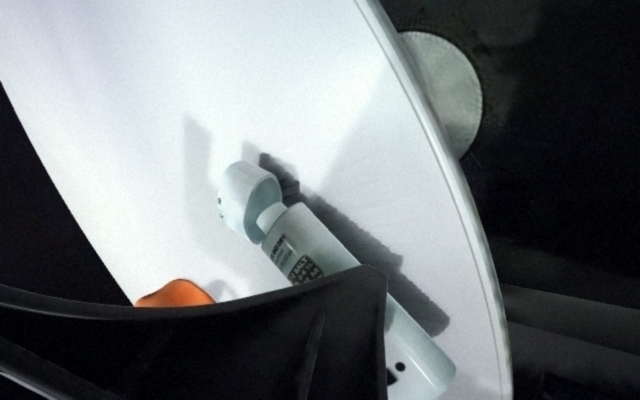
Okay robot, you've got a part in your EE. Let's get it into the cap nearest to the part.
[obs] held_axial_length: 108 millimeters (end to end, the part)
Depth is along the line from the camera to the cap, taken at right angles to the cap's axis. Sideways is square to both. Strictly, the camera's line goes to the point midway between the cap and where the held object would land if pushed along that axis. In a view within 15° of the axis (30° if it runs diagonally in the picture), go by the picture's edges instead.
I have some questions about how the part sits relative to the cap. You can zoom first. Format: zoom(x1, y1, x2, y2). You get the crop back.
zoom(200, 120, 370, 290)
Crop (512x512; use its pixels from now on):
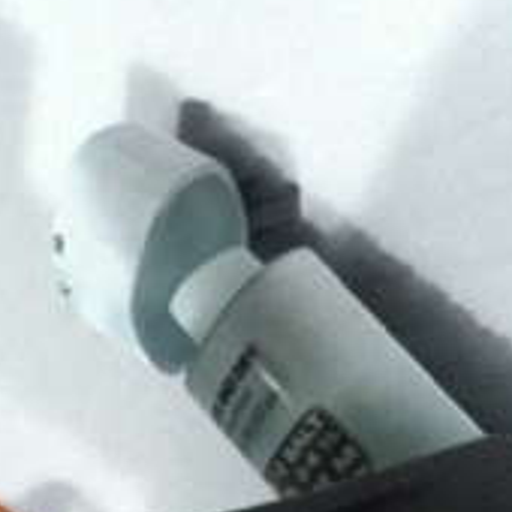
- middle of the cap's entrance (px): (193, 274)
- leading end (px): (210, 281)
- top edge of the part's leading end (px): (245, 247)
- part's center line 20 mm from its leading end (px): (280, 359)
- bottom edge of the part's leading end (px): (174, 315)
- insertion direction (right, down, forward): [-0.81, -0.40, 0.43]
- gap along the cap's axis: 4 mm
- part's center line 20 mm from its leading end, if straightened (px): (294, 330)
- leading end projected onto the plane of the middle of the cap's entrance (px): (194, 272)
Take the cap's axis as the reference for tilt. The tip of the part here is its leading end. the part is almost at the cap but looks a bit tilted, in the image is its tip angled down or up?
its tip is angled up.
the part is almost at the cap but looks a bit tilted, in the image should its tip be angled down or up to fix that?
its tip should be angled down.
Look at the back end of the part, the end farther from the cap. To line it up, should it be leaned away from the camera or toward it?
Toward it
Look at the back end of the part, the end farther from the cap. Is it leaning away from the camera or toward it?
Away
